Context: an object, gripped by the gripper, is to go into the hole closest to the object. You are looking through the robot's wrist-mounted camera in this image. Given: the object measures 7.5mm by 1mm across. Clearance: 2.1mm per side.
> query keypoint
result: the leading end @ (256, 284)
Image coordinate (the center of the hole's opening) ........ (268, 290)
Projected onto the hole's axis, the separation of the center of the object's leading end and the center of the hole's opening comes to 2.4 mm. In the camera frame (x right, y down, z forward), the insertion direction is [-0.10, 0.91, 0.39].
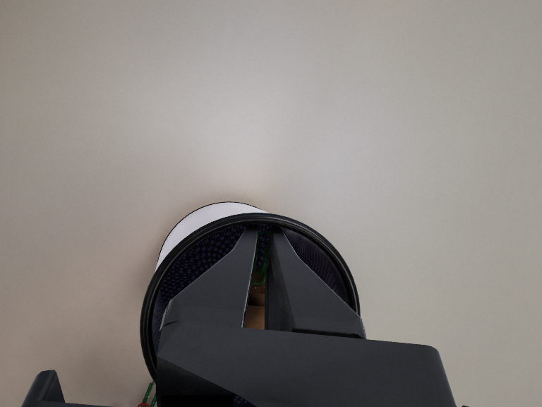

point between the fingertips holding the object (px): (262, 234)
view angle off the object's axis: 56 deg
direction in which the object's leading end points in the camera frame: [-0.12, 0.91, 0.40]
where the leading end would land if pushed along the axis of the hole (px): (256, 289)
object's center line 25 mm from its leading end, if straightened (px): (261, 234)
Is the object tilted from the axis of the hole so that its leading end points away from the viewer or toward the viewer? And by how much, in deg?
away, 1 deg
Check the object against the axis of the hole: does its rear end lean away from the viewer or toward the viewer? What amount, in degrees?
toward, 1 deg
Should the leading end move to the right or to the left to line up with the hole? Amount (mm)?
right, 5.4 mm
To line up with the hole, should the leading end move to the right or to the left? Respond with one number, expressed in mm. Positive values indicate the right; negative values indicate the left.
5.4
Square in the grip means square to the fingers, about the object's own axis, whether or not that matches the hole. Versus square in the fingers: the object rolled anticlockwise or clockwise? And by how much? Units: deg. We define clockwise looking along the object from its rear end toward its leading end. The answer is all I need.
anticlockwise, 6 deg
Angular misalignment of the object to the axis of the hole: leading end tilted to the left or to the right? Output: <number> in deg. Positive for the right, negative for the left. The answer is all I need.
-1
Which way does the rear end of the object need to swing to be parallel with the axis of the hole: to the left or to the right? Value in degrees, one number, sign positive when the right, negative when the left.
-1
